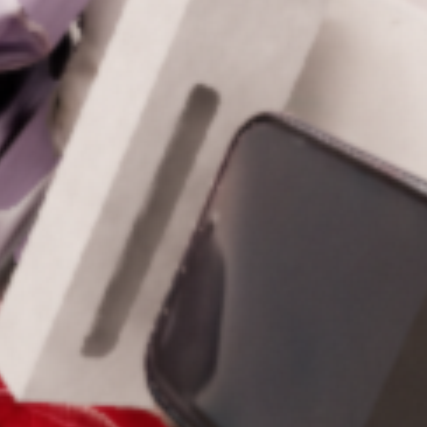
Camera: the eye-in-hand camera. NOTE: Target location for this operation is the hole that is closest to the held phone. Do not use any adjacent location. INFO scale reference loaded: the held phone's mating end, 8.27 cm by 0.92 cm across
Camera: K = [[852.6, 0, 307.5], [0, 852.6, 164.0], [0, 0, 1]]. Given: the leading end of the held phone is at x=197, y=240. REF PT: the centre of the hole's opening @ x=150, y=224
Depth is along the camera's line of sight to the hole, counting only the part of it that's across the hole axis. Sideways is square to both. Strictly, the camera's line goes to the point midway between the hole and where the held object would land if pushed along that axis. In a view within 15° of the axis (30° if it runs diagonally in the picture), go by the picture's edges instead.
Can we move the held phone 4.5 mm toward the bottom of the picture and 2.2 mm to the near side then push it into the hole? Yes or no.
Yes. It's already straight, so go ahead.
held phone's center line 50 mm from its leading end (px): x=312, y=328
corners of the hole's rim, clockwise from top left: x=195, y=80, x=224, y=92, x=109, y=360, x=77, y=356
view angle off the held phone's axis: 41 degrees
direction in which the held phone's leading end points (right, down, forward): [-0.61, -0.33, 0.71]
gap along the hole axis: 17.3 mm
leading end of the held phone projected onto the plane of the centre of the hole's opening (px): x=166, y=216
